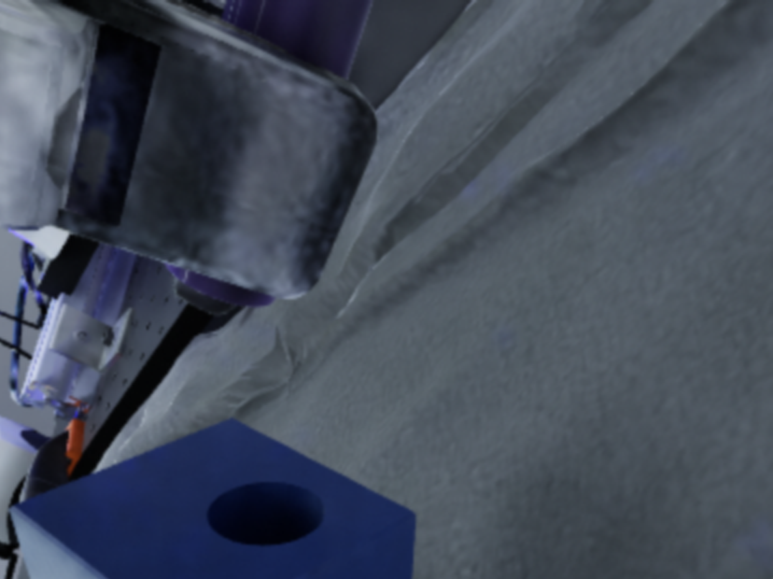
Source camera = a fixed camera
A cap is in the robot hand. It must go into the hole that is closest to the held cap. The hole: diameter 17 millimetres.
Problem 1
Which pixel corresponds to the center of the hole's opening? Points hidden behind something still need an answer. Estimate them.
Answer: (266, 512)
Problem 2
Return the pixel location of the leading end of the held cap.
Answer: (220, 279)
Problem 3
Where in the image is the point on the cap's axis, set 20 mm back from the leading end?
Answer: (268, 108)
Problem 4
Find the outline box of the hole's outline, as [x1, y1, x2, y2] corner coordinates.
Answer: [207, 482, 324, 545]
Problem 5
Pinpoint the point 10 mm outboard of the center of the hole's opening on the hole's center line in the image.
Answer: (262, 450)
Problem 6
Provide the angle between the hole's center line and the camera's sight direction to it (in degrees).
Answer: 58°
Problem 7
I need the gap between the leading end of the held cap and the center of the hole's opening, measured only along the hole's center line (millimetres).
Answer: 31 mm
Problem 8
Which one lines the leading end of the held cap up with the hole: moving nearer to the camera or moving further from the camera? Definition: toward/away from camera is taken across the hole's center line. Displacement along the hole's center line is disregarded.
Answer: Nearer
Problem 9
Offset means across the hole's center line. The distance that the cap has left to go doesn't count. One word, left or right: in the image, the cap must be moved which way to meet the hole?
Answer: right
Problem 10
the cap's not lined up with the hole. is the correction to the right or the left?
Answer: to the right
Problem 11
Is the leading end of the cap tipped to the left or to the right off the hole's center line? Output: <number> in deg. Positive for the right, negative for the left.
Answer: -21
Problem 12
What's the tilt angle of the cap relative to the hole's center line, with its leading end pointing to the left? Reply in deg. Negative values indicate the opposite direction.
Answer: 21
